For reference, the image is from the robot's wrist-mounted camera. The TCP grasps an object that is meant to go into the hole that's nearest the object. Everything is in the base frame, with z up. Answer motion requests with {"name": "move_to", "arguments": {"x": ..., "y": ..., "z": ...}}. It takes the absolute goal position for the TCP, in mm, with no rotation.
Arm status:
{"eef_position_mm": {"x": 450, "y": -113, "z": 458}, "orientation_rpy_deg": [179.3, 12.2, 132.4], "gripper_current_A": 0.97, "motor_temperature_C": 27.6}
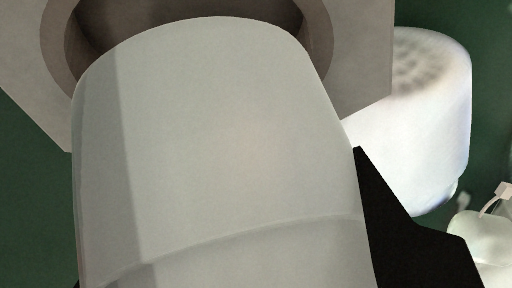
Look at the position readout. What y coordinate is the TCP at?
-113
